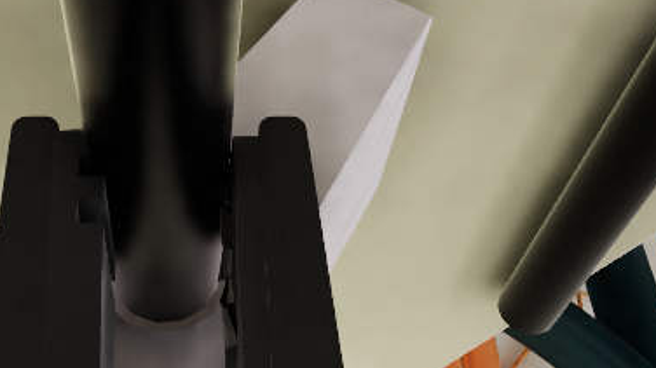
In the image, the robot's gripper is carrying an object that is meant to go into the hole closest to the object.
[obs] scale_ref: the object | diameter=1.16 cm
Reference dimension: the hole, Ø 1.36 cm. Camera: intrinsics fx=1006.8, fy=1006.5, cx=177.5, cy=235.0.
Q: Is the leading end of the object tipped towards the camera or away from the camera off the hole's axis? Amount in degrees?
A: Away, 6°
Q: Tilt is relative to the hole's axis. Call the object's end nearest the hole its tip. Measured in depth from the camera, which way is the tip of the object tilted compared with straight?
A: Away from the camera
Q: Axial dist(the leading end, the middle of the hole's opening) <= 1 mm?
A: Yes
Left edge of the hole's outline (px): (98, 273)
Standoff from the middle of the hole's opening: 0.9 mm
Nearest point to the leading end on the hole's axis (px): (164, 269)
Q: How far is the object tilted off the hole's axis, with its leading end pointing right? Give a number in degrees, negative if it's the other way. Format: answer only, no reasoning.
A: 1
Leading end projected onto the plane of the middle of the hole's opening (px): (164, 274)
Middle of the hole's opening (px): (164, 273)
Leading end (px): (164, 270)
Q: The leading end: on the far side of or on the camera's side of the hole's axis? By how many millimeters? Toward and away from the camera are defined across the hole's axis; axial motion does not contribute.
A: Camera's side, 0.1 mm
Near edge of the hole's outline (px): (164, 332)
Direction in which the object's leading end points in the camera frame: [0.01, 0.42, 0.91]
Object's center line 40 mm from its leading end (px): (154, 36)
